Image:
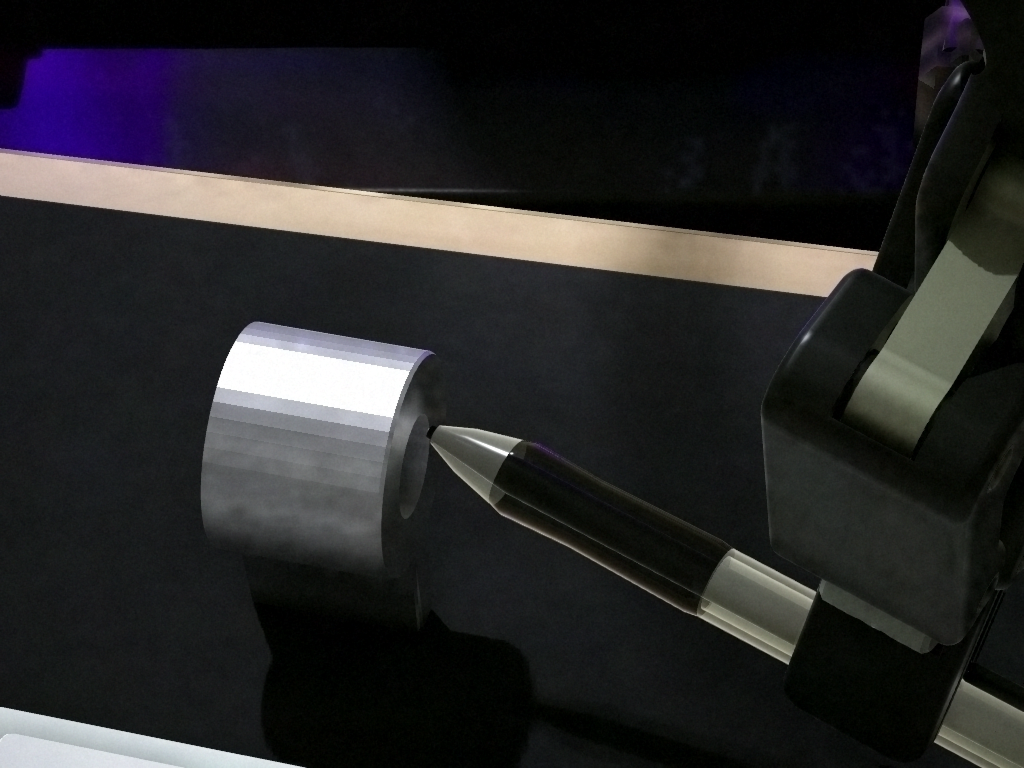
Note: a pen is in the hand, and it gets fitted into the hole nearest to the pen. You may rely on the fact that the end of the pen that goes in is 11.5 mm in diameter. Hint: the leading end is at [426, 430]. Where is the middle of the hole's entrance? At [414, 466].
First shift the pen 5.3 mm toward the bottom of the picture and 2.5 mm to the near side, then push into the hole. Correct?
Not yet. Tilt the pen's back end 17.1° toward the top of the picture and 3.5° to the far side, pivoting on its leading end. Then make that move, and push it straight in.

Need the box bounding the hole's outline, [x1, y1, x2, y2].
[399, 413, 429, 518]

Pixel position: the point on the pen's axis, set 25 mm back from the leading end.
[577, 509]

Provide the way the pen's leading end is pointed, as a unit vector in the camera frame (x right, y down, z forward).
[-0.86, -0.44, 0.26]

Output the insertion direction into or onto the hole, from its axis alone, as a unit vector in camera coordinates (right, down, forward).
[-0.96, -0.17, 0.21]

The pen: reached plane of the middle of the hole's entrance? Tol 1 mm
Yes

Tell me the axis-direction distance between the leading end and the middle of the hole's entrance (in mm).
0.3

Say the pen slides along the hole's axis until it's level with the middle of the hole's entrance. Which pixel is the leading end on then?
[425, 430]
